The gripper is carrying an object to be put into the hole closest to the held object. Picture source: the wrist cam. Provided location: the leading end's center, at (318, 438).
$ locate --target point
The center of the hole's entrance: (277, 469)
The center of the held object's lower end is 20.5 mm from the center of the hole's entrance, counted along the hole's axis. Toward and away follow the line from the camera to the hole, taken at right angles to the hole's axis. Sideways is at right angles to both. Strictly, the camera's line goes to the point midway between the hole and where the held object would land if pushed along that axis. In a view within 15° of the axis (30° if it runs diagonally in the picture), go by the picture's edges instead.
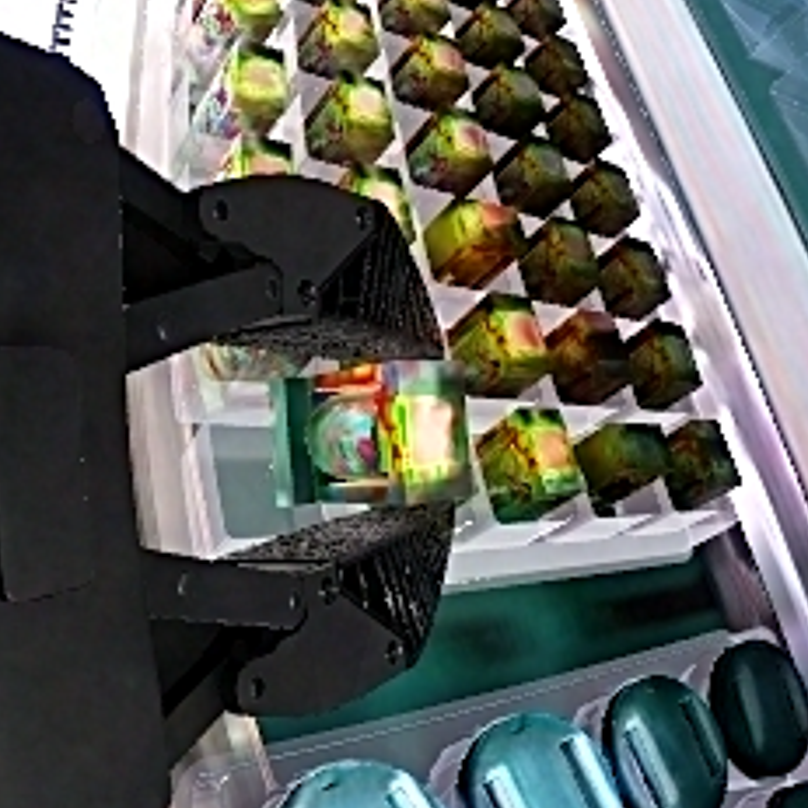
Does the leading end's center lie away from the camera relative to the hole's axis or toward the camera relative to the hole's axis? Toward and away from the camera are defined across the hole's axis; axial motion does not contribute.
away

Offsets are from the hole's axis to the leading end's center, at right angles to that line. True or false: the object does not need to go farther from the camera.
True

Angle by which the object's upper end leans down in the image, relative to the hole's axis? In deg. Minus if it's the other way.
20

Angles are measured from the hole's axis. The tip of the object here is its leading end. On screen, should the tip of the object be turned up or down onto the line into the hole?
down

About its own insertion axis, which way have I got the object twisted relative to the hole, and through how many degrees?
Counterclockwise, through 7 degrees.
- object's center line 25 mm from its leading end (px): (368, 434)
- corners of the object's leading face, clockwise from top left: (266, 393), (360, 388), (367, 479), (274, 492)
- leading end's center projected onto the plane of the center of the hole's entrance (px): (289, 468)
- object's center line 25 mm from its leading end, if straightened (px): (360, 395)
